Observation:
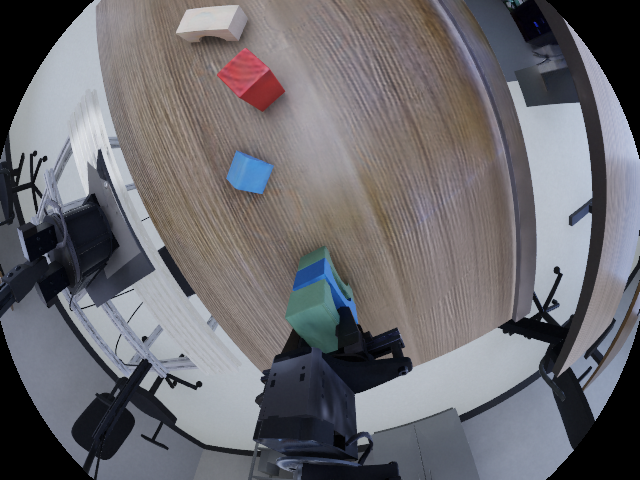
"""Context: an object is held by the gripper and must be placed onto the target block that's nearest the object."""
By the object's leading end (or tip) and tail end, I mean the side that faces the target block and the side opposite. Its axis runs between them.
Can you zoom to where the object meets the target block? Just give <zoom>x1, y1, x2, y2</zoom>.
<zoom>270, 240, 380, 350</zoom>
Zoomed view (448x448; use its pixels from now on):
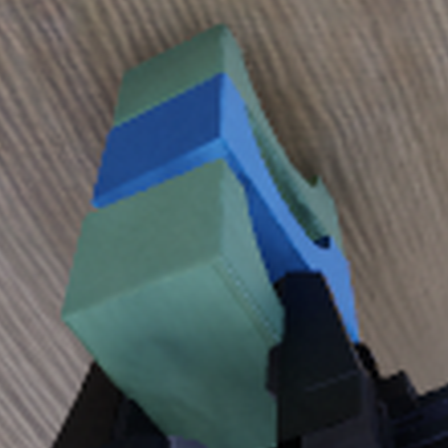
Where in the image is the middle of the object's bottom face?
[228, 297]
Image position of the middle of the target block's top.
[231, 279]
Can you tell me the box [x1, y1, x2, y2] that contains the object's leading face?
[83, 153, 358, 412]
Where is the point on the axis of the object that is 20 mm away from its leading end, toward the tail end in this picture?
[227, 367]
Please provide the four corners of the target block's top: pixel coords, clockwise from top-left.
[86, 201], [222, 135], [363, 345], [239, 395]
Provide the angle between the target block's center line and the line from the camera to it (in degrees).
38.2
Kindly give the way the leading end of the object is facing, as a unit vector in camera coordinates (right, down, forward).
[0.04, -0.37, 0.93]
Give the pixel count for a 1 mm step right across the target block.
5.0
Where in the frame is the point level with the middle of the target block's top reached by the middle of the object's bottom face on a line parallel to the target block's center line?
[228, 287]
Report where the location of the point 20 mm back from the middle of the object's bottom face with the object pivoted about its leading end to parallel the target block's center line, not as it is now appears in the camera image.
[227, 366]
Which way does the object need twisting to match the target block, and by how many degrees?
Counterclockwise, 2.0°
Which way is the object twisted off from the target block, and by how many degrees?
Clockwise, 2.0°
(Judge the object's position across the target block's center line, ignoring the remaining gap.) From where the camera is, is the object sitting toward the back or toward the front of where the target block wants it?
back
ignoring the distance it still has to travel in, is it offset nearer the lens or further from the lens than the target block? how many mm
further from the lens, 2 mm
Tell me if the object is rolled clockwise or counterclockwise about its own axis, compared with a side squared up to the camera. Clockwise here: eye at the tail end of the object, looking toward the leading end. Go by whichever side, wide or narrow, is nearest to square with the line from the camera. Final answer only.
counterclockwise
